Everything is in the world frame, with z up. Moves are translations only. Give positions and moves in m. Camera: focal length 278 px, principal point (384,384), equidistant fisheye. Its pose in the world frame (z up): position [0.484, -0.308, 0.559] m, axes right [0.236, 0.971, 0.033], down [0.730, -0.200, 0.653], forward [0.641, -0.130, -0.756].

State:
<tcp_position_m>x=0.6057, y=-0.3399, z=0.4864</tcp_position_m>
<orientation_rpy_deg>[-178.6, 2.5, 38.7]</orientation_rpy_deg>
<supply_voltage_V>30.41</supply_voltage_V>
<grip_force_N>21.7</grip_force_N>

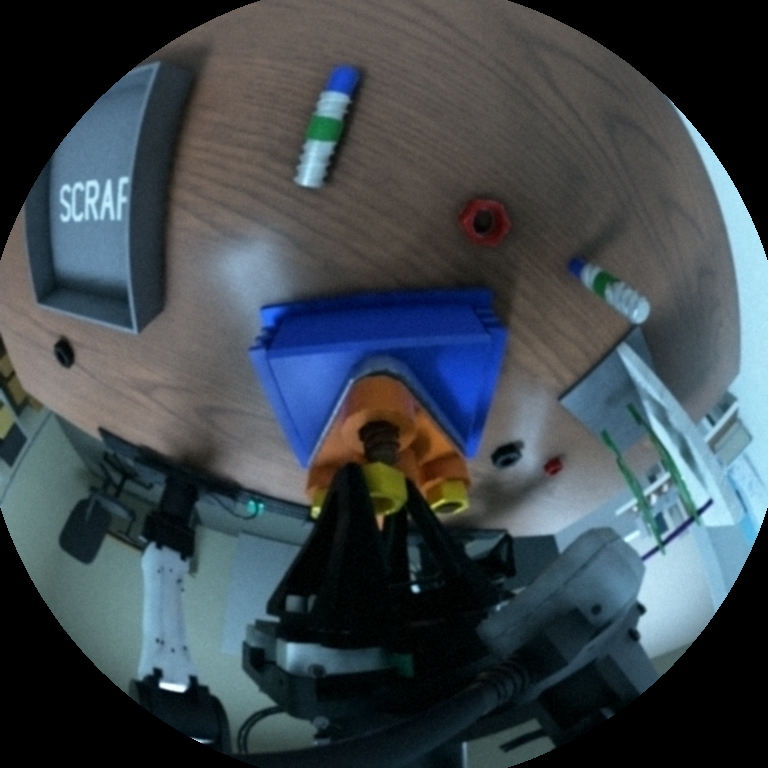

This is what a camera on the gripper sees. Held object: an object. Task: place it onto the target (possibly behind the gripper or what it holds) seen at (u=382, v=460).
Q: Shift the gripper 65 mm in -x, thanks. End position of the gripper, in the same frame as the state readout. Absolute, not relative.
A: x=0.5407, y=-0.3399, z=0.4864
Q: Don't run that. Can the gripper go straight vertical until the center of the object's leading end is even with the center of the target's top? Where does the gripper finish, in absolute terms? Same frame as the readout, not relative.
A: x=0.6057, y=-0.3399, z=0.4788
